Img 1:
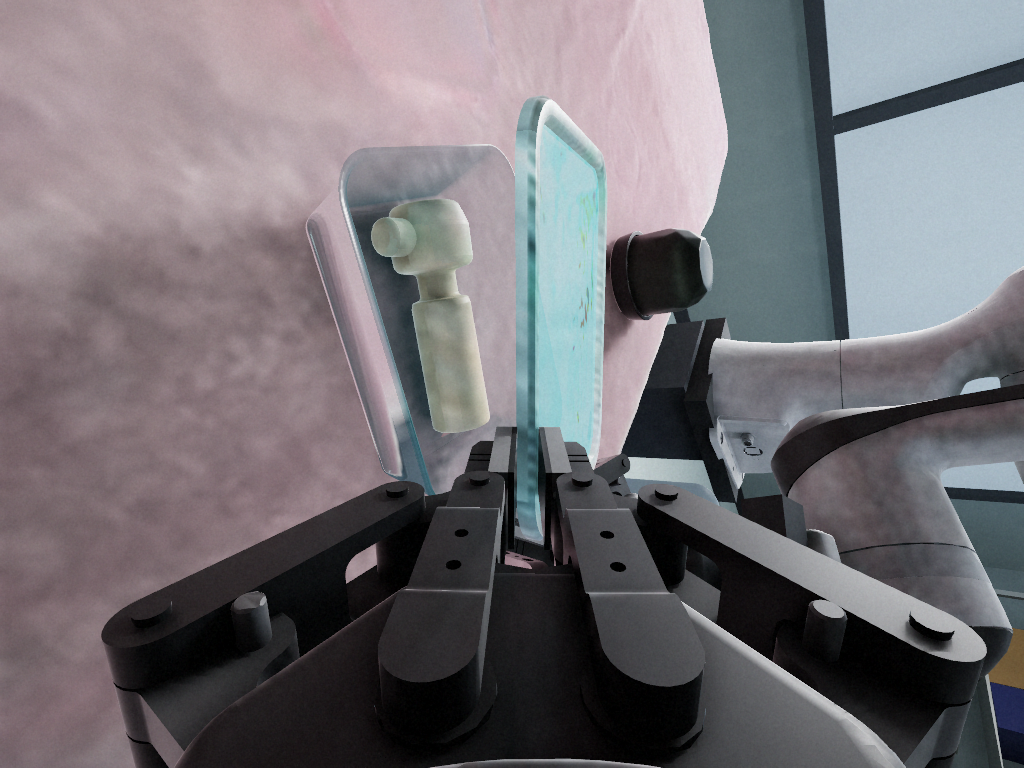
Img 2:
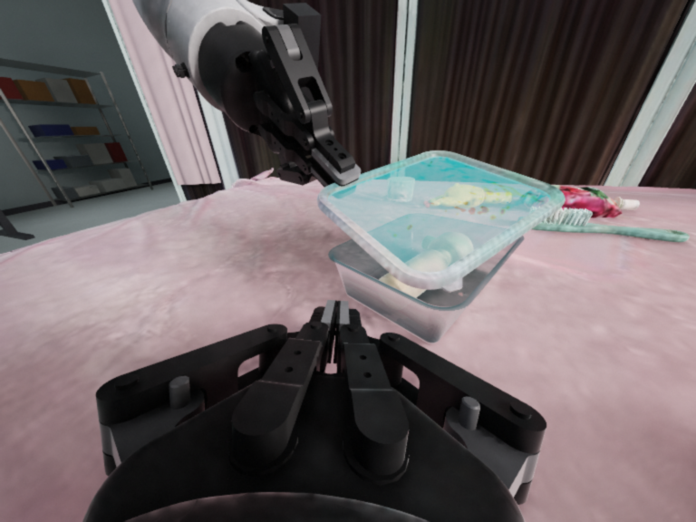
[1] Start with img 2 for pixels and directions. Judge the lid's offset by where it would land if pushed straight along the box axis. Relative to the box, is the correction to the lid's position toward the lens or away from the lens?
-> Away from the lens
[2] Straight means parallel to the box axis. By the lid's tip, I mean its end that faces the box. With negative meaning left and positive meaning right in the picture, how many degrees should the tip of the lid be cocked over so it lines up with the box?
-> 7°
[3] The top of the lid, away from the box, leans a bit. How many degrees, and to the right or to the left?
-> 7° to the right
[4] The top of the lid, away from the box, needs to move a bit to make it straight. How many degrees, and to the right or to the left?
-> 7° to the left
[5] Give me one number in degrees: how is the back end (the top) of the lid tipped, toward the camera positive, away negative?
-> +15°
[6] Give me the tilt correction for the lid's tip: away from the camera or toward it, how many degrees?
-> Toward the camera, 15°
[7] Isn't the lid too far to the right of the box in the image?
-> Yes
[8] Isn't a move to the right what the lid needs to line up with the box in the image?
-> No
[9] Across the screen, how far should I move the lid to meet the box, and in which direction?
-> 1.3 mm to the left
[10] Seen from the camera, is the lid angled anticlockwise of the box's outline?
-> No
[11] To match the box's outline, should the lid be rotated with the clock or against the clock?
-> against
